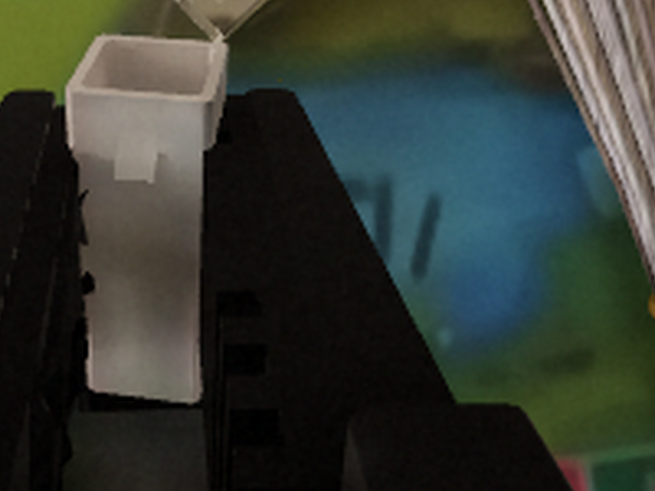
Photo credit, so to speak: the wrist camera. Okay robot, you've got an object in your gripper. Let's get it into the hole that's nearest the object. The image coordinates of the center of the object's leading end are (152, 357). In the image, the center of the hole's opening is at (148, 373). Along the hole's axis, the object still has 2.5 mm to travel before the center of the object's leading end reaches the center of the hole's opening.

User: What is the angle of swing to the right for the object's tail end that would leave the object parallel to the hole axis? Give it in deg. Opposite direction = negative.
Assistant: 0
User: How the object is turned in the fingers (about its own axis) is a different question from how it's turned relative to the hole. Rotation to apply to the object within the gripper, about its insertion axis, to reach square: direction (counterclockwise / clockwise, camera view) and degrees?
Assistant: counterclockwise, 10°
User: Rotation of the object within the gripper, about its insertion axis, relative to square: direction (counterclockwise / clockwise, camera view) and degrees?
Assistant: clockwise, 10°
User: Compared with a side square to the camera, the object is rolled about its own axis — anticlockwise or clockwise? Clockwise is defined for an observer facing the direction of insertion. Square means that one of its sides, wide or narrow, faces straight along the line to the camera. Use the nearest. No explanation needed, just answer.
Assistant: Clockwise
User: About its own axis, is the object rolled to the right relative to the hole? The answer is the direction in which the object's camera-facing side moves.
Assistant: No
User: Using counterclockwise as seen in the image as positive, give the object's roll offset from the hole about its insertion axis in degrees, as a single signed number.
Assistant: -11
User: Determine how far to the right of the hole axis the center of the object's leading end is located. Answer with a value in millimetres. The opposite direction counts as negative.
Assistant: 0.3
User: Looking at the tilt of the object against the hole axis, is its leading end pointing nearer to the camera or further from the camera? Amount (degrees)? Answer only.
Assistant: 17° further
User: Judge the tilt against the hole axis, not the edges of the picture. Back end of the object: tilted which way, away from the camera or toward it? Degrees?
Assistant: Toward the camera, 17°
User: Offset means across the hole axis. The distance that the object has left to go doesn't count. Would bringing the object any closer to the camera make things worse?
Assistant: Yes
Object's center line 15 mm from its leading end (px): (151, 201)
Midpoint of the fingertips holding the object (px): (150, 186)
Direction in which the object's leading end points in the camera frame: [0.00, 0.89, 0.45]
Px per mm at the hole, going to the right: 11.9
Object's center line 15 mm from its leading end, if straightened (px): (150, 177)
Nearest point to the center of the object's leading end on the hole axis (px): (148, 345)
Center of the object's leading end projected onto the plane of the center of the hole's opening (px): (152, 386)
